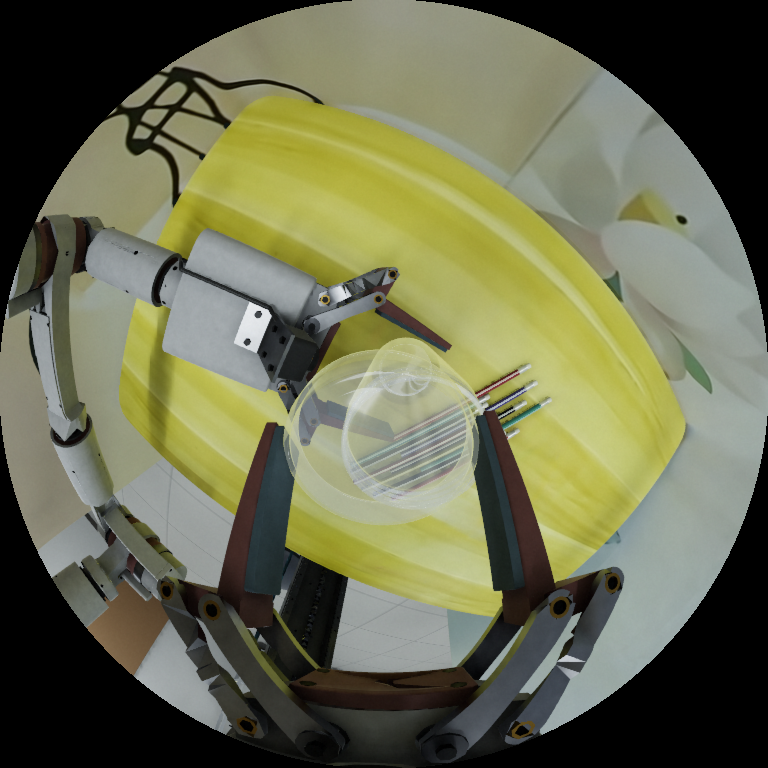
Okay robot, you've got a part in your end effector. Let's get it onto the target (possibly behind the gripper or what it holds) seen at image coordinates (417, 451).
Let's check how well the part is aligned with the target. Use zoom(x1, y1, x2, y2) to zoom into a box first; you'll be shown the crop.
zoom(270, 230, 610, 570)
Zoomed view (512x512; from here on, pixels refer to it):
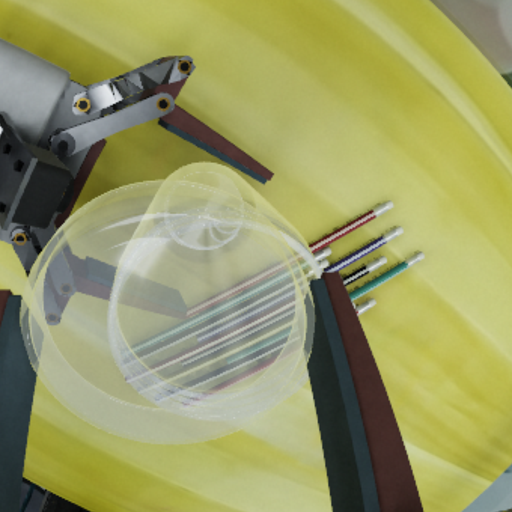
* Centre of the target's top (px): (222, 334)
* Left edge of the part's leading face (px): (38, 315)
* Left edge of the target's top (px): (105, 334)
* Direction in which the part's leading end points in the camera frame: [0.03, -0.32, 0.95]
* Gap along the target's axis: 5 mm
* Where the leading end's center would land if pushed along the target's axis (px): (169, 307)
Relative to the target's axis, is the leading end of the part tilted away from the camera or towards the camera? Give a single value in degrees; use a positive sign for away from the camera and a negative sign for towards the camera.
-5
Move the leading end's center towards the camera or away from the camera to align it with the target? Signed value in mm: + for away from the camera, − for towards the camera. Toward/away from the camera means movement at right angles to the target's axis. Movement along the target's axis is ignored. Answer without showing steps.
9
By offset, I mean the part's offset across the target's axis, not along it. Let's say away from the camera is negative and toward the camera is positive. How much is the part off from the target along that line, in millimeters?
+9 mm
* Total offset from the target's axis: 17 mm
